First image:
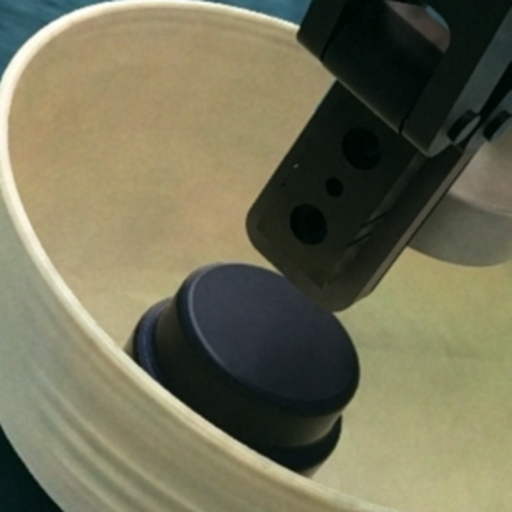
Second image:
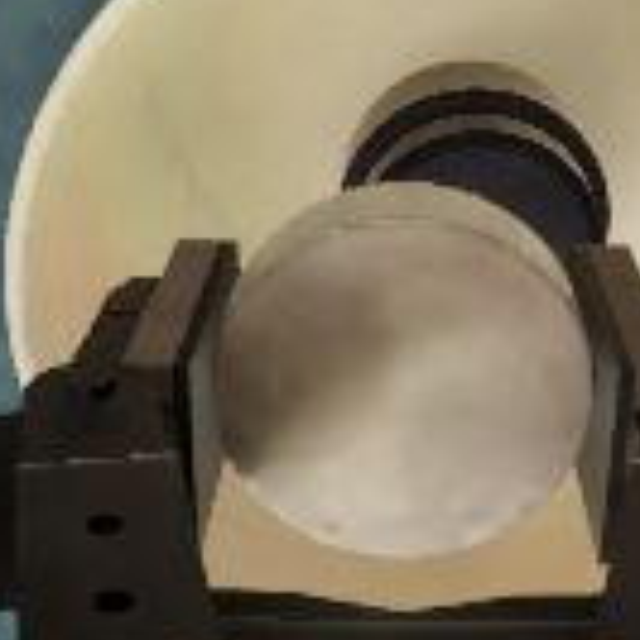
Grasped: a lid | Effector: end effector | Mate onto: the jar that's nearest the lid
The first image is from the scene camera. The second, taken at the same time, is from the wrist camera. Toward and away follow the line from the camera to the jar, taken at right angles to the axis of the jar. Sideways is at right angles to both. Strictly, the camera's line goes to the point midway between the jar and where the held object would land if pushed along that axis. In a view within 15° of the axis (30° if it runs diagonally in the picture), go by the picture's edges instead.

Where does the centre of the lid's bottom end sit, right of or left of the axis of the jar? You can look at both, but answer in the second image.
Left
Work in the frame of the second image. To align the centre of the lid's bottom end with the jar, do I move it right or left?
Right
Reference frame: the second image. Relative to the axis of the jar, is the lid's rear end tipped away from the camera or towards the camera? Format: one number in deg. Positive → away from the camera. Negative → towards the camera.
-1
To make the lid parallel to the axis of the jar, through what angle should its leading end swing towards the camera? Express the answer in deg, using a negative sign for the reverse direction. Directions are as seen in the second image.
1
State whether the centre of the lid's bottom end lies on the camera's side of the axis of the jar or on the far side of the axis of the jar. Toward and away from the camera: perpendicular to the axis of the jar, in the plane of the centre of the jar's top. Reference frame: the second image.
Camera's side
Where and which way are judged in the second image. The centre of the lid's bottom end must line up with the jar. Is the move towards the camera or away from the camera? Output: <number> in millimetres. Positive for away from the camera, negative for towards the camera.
3.5
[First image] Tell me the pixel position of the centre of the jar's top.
[273, 330]
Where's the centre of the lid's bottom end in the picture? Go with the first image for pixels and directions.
[417, 178]
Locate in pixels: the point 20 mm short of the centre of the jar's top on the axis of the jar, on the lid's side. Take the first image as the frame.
[331, 248]
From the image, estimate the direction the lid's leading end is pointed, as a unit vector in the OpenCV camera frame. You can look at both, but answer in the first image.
[-0.40, 0.67, 0.62]
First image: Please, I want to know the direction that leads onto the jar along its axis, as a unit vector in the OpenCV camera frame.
[-0.38, 0.69, 0.62]
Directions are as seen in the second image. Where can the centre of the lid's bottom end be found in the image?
[402, 349]
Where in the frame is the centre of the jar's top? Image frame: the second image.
[479, 255]
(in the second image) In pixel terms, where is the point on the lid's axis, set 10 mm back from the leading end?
[402, 390]
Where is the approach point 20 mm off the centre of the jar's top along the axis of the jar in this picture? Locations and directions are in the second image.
[489, 316]
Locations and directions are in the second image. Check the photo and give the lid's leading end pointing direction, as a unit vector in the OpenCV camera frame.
[0.06, -0.27, 0.96]
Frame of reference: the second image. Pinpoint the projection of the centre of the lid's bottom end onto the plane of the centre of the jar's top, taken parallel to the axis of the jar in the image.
[401, 238]
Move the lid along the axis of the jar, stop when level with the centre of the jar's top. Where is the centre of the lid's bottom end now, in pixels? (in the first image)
[316, 319]
